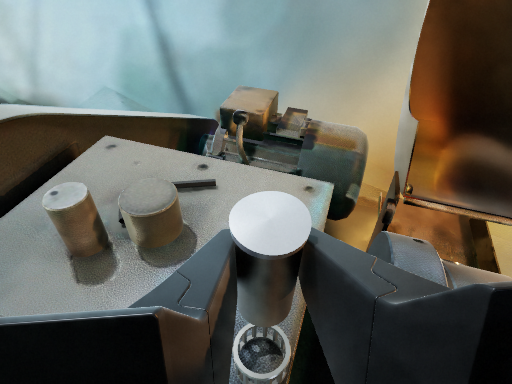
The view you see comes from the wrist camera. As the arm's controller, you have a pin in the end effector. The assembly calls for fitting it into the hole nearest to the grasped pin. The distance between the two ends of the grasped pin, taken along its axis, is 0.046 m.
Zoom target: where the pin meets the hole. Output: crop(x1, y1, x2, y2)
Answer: crop(90, 84, 390, 384)
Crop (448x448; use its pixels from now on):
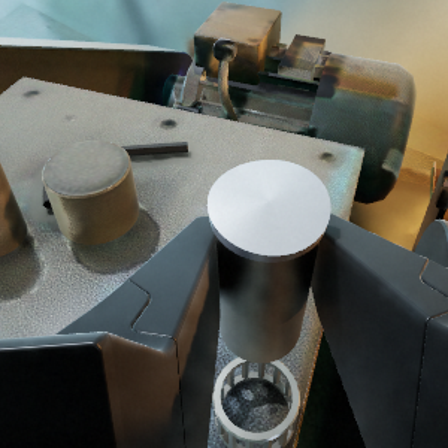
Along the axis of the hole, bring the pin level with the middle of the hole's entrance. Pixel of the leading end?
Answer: x=256, y=386
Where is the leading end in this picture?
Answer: x=260, y=323
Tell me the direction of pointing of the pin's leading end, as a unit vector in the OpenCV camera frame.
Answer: [-0.02, 0.70, 0.72]
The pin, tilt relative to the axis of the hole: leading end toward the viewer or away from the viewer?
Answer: Away
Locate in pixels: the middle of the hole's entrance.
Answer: x=256, y=394
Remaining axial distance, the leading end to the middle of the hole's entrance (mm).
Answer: 34 mm
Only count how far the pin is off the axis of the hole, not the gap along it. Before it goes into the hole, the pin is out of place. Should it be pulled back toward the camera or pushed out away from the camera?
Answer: Pulled back
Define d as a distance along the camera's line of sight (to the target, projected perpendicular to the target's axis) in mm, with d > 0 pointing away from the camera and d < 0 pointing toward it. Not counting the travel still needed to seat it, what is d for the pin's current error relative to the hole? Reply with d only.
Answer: 2
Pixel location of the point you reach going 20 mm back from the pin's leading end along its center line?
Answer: x=263, y=279
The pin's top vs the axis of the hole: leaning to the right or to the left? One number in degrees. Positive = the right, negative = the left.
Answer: 0
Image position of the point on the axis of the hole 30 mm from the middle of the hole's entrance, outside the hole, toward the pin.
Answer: x=259, y=339
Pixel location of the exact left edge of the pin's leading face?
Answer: x=219, y=320
